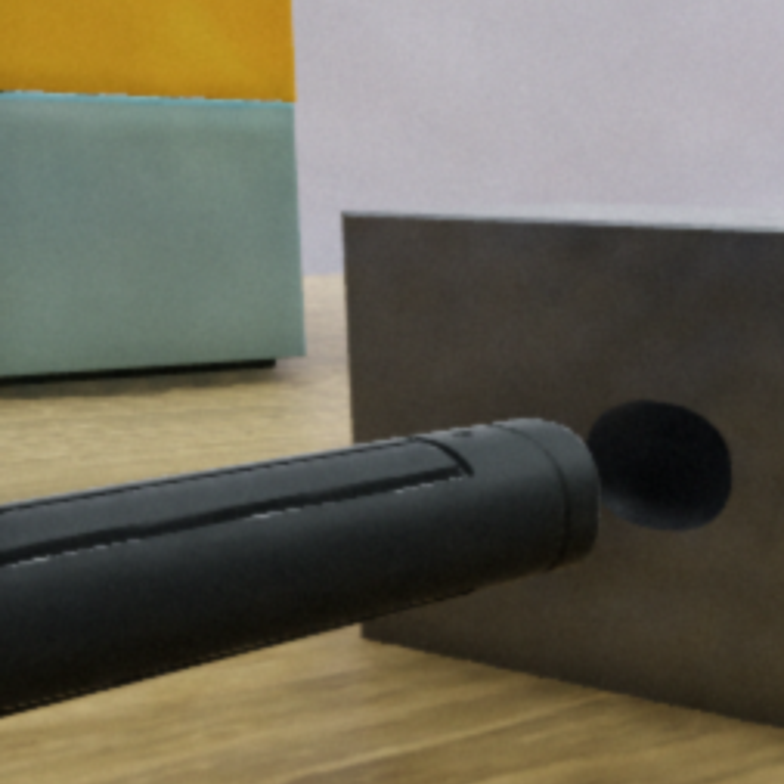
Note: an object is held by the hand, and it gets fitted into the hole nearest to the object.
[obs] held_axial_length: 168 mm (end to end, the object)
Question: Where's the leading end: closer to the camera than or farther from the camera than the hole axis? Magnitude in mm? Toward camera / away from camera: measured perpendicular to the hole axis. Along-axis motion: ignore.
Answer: closer, 0.7 mm
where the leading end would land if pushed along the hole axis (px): (656, 451)
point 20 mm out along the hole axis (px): (554, 507)
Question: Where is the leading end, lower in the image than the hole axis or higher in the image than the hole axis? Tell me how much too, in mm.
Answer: higher, 1.6 mm
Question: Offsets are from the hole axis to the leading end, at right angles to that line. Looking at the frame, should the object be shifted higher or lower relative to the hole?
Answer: Lower
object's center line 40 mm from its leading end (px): (141, 577)
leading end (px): (555, 490)
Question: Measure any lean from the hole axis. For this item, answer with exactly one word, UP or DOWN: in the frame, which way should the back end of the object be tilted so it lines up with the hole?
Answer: DOWN
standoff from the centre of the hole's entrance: 19.8 mm
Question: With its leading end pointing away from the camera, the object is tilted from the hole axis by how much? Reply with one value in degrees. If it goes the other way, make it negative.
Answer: -13
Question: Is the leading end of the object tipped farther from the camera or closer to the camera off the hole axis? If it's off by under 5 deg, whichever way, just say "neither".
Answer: closer
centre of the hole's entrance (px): (656, 466)
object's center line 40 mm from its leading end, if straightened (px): (226, 616)
